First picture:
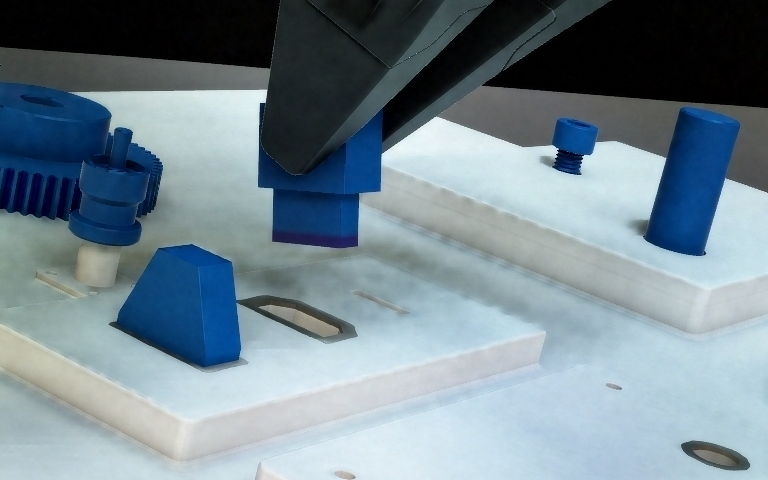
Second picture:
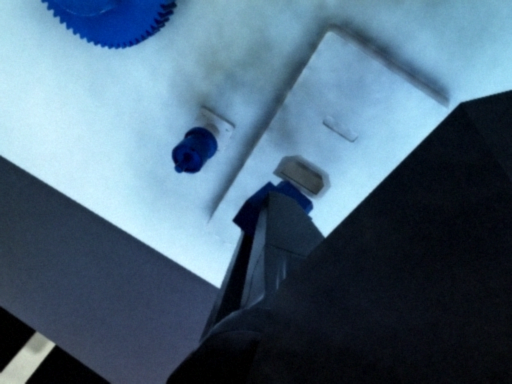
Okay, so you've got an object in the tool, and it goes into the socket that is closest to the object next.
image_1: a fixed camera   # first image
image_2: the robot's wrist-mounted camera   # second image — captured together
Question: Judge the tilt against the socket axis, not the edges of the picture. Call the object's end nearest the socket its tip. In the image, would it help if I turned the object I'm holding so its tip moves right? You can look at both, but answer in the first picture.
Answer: No
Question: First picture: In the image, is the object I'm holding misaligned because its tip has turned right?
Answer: Yes
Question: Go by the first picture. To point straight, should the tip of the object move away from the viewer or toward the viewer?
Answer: away
